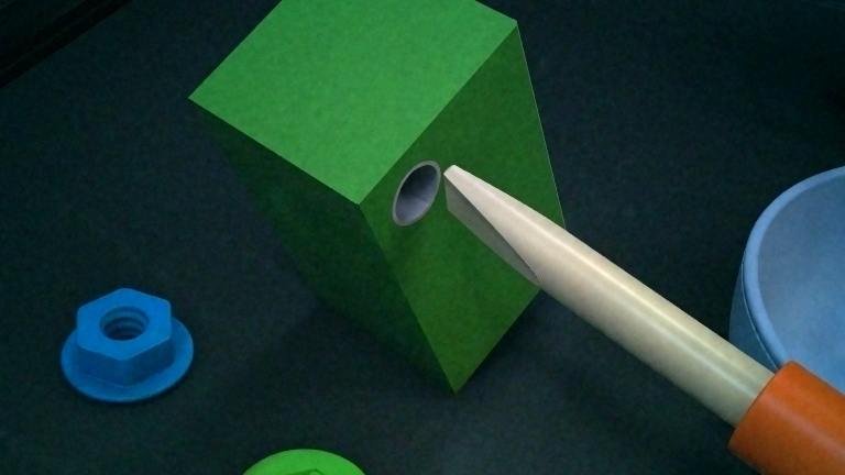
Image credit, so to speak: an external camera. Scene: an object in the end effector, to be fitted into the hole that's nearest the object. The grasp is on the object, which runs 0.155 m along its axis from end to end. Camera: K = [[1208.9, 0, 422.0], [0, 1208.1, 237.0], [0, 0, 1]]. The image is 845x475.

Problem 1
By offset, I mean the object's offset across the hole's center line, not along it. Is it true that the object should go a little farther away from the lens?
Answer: Yes
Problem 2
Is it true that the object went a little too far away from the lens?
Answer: No
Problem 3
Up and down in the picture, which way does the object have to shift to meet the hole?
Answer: Down
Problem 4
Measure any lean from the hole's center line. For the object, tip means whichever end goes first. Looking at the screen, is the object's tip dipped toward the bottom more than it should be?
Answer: No
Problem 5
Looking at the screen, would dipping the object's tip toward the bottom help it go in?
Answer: Yes
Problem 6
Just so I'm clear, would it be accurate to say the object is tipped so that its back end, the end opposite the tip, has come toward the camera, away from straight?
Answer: No
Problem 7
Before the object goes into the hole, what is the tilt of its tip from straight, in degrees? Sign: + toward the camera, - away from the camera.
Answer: +3.6°
